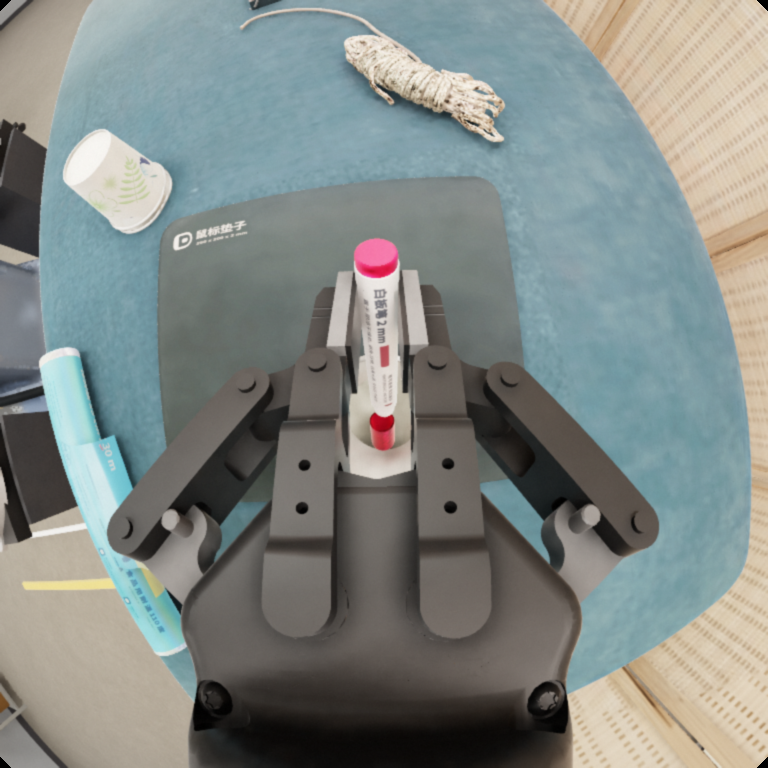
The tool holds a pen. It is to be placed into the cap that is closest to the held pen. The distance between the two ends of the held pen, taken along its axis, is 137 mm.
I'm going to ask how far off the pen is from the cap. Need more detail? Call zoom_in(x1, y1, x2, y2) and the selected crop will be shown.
zoom_in(350, 360, 450, 460)
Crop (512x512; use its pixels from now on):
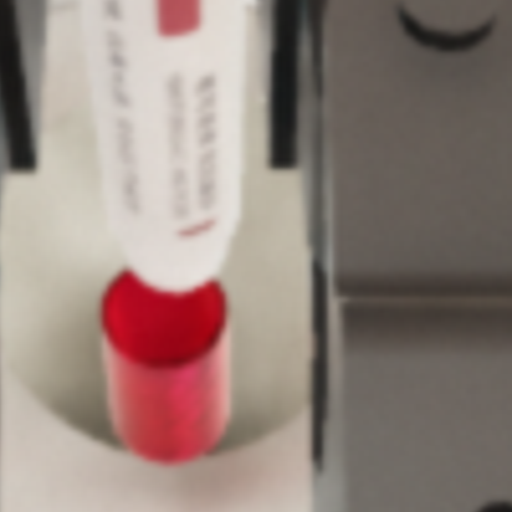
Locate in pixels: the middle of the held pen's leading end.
(177, 282)
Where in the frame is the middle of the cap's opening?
(163, 310)
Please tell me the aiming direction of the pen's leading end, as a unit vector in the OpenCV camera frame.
[0.02, 0.43, 0.90]
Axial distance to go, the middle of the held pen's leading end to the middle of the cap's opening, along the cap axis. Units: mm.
4 mm
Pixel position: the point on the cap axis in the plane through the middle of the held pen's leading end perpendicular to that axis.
(163, 295)
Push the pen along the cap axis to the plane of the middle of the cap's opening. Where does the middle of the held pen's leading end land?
(178, 298)
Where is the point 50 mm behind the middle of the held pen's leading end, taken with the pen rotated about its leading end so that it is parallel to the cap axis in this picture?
(167, 45)
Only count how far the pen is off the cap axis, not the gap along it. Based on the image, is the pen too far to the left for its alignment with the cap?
No
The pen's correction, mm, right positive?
-2 mm
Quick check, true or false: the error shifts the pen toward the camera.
False
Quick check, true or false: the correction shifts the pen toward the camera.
True
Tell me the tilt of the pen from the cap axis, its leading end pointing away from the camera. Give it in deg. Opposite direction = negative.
+7.2
